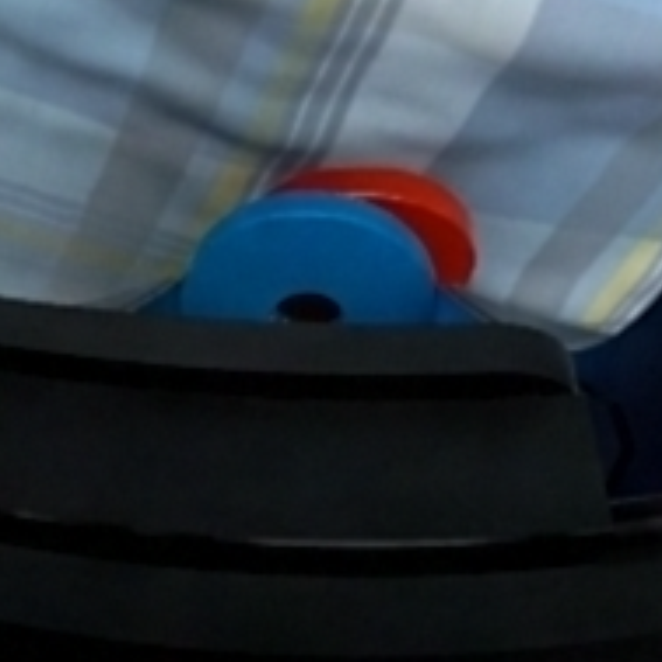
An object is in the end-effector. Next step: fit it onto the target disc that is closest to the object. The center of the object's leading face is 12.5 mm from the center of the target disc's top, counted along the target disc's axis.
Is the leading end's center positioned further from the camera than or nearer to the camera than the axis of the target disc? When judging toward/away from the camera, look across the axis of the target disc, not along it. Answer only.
Nearer

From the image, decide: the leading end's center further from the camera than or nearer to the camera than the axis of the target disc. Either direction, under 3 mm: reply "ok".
Nearer

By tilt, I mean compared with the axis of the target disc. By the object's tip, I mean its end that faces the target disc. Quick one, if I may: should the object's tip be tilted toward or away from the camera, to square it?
Toward

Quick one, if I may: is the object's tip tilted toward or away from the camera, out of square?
Away

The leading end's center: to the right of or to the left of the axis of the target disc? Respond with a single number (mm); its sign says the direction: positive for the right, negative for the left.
-9
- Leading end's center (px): [309, 297]
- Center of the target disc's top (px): [359, 268]
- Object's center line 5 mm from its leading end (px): [308, 313]
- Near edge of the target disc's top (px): [364, 194]
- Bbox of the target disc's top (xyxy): [241, 195, 477, 328]
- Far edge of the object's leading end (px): [308, 391]
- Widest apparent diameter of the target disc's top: 236 px
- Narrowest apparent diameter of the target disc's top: 133 px
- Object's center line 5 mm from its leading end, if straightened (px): [307, 320]
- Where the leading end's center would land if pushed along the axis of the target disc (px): [312, 244]
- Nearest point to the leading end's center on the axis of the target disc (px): [358, 321]
